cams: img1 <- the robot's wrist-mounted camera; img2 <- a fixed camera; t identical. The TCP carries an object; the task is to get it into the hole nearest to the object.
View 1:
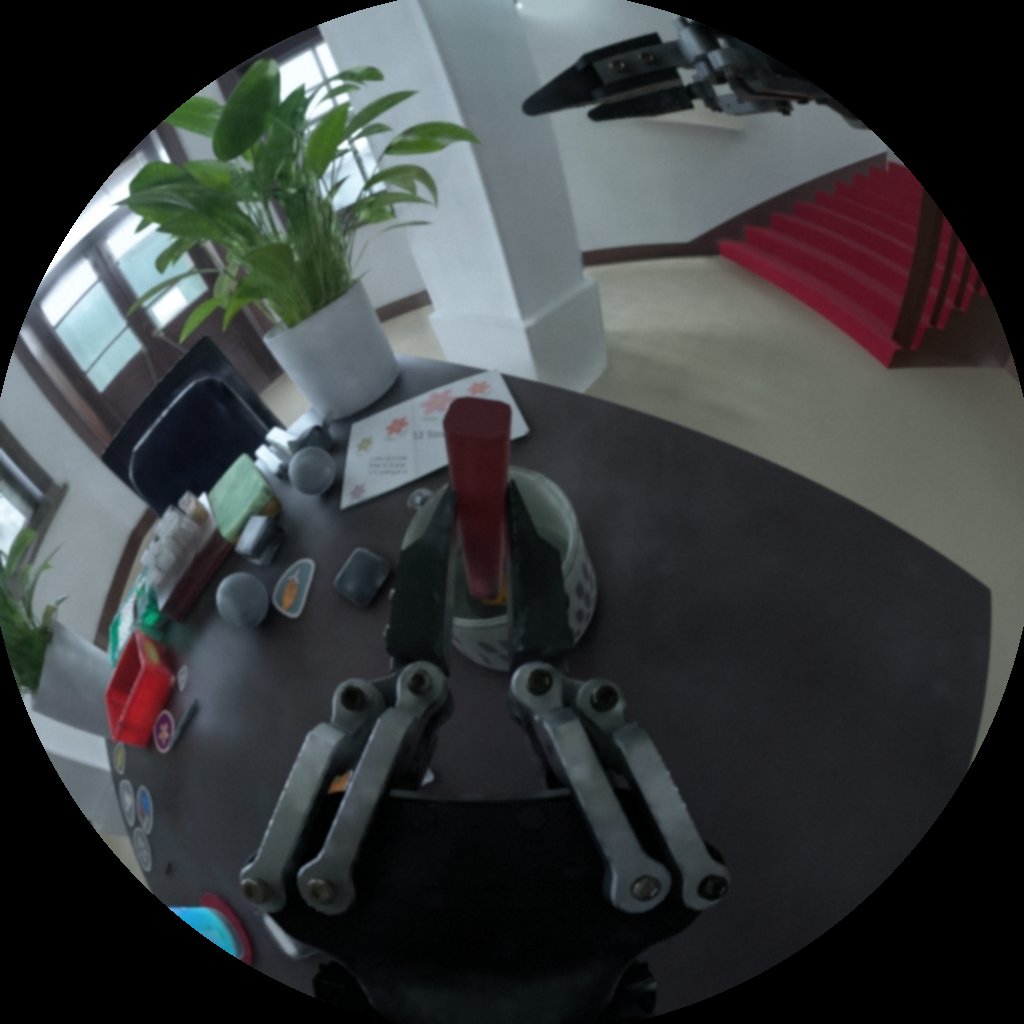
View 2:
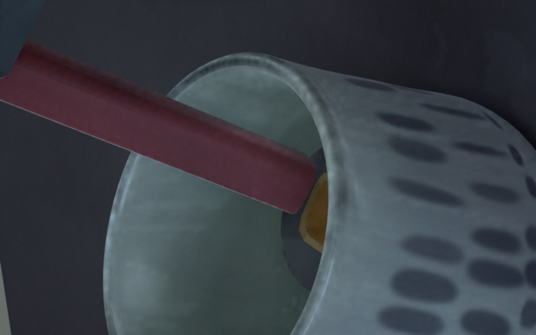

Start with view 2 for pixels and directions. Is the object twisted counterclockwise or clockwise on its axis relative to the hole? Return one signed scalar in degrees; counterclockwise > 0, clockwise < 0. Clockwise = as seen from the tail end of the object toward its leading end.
-7
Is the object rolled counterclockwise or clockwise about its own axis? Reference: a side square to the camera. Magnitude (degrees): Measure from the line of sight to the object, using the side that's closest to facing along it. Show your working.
Across its leading end, its midline runs from (286, 206) to (311, 160)
Square to the camera, that would run from (288, 208) to (308, 158)
So it's rolled about 15° clockwise
So: 15 deg clockwise
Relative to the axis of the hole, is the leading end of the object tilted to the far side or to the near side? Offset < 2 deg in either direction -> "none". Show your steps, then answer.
Leading end at (298, 183)
50 mm back along its center line: (132, 117)
If it were straight, that would be at (148, 142)
The difference has a component of 29.3 px to the far side
At about 2.23 px/mm, that's 29.3 / 2.23 = 13.1 mm
Its tail end leans asin(13.1 / 50) = 15° that way, so its leading end points to the near side
So: near side
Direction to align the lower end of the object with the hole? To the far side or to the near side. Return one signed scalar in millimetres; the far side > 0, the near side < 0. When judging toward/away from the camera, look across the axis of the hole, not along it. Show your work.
View 2: leading end at (298, 183), hole at (332, 215)
View 1: leading end at (485, 586), hole at (500, 588)
Let g be the gap along the axis, d the offset away from view 2's camera, and s the offset downward in view 2
s ≈ -6.1 mm
In view 2 it looks 10.8 mm out along the axis: 0.75 g + 0.67 d + 0.01 s = 10.8
In view 1 it looks -6.4 mm across the axis (right is positive): 0.92 d + 0.39 s = -6.4
Solving: g = 18.4 mm, d = -4.4 mm
So: 4.4
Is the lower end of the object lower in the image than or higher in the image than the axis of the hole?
higher
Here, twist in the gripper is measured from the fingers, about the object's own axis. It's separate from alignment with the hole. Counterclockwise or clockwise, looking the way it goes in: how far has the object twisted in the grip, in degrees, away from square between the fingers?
clockwise, 12 degrees
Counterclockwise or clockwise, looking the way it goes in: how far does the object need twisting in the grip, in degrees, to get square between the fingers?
counterclockwise, 12 degrees
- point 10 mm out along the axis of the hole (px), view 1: (496, 581)
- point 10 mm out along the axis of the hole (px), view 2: (305, 208)
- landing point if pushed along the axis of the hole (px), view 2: (348, 197)
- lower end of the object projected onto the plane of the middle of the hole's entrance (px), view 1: (495, 599)
